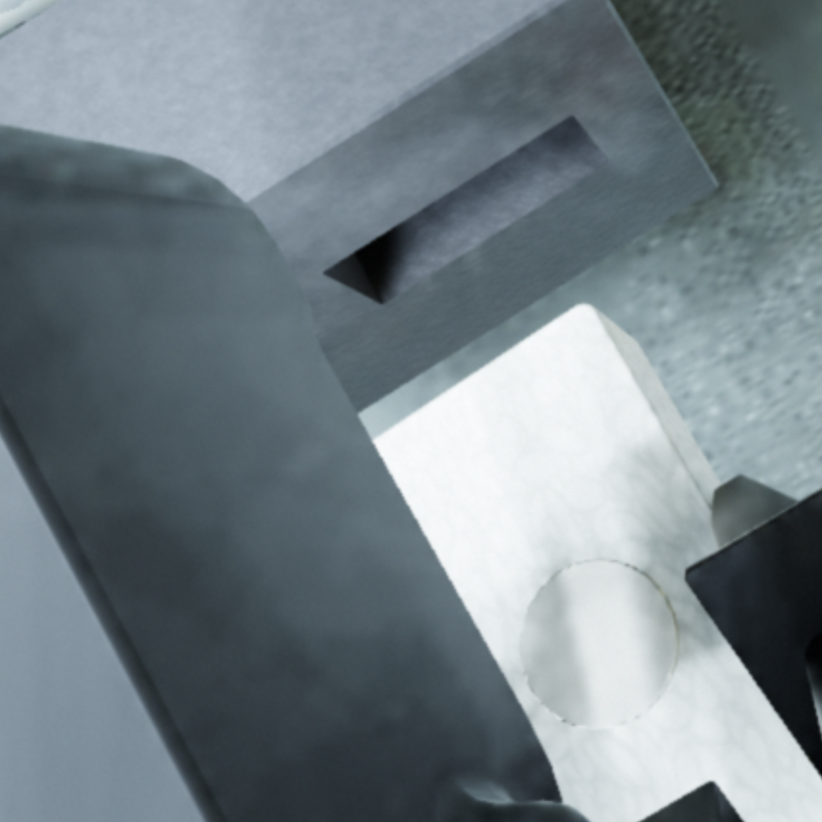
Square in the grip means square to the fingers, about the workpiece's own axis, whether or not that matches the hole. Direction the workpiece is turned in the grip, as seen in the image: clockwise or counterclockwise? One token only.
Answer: clockwise
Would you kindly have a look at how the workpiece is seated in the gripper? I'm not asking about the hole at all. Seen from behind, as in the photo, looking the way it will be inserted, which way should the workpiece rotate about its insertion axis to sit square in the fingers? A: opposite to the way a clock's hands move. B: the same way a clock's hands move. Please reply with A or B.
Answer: A
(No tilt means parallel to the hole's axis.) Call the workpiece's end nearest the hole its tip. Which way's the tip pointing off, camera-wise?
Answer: Away from the camera.
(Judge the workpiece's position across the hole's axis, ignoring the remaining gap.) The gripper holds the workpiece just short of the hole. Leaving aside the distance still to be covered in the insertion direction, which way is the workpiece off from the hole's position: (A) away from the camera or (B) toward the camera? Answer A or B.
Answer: B
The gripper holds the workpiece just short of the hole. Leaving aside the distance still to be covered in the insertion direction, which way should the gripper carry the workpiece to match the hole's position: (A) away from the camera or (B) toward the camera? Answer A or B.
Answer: A
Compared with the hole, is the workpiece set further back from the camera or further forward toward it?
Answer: Further forward
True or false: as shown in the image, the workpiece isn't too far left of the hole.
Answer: False
